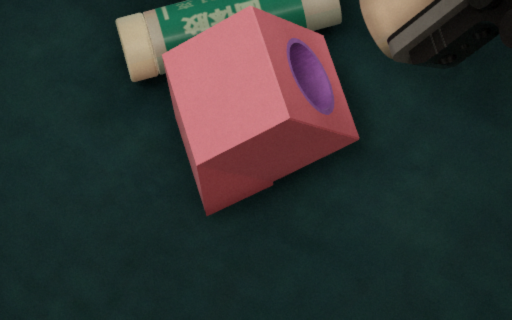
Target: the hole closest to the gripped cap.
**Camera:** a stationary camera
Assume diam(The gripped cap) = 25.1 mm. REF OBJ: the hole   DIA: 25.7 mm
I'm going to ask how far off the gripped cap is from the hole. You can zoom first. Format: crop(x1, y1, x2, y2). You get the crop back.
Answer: crop(230, 0, 470, 240)
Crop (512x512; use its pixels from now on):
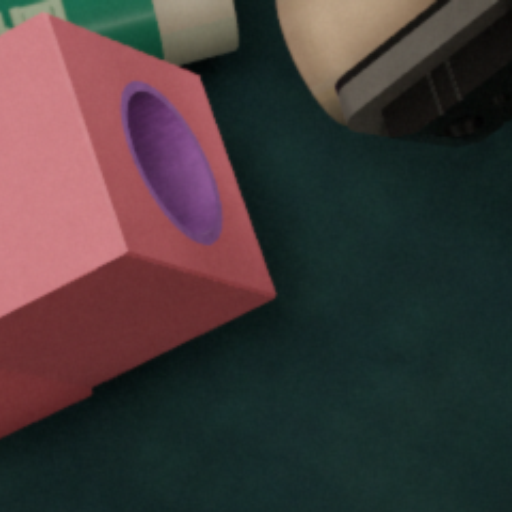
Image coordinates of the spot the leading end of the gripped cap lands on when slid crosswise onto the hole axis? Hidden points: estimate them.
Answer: [330, 80]
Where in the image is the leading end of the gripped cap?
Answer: [316, 54]
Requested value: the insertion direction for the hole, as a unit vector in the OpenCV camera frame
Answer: [-0.81, 0.40, 0.42]
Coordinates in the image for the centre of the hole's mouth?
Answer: [172, 162]
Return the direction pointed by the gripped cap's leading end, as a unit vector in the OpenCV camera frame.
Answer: [-0.83, 0.39, 0.40]
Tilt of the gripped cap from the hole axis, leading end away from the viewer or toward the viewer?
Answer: toward
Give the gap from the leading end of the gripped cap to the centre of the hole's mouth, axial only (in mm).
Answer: 30 mm
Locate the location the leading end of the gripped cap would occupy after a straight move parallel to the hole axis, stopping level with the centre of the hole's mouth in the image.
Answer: [157, 137]
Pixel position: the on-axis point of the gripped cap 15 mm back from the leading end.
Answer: [399, 13]
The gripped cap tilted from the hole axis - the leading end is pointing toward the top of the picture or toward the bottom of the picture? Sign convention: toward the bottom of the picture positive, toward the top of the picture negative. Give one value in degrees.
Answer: -1
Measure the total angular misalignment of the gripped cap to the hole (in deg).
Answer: 2°
